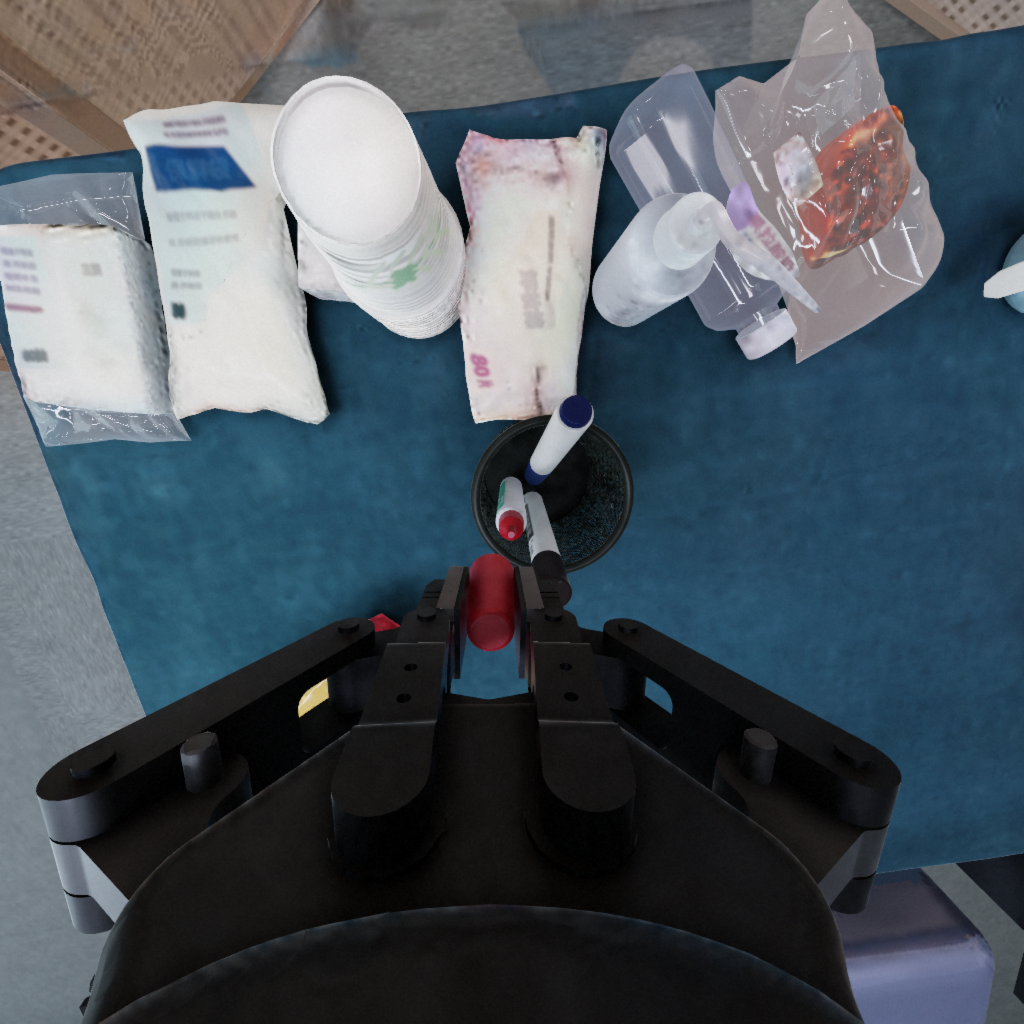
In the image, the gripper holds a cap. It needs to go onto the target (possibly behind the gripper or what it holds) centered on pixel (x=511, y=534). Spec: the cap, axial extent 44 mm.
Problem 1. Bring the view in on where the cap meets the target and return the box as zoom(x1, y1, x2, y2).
zoom(440, 510, 540, 610)
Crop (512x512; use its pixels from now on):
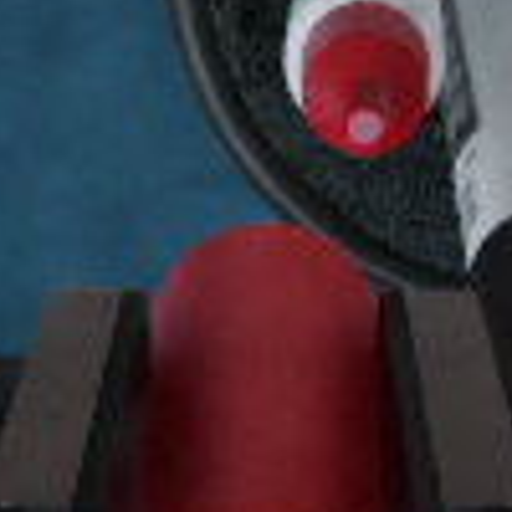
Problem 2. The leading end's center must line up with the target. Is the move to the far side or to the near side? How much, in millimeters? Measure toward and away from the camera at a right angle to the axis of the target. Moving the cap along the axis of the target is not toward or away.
Near side, 5.8 mm
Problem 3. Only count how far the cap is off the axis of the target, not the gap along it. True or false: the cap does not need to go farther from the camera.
True
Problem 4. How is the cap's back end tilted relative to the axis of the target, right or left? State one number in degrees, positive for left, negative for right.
0
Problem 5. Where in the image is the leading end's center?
(264, 328)
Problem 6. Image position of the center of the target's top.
(365, 127)
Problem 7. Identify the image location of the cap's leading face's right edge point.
(378, 321)
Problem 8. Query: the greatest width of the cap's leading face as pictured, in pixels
228 px
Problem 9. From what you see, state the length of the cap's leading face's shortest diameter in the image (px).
210 px
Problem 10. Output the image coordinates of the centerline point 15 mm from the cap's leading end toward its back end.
(263, 411)
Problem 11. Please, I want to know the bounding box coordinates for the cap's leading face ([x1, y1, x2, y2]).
[150, 220, 378, 432]
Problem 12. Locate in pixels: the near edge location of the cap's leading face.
(258, 220)
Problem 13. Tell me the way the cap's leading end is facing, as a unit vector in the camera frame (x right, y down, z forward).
[-0.04, -0.26, 0.97]
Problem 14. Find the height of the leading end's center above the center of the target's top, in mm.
33.0 mm
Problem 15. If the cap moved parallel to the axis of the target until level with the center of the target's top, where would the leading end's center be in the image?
(267, 193)
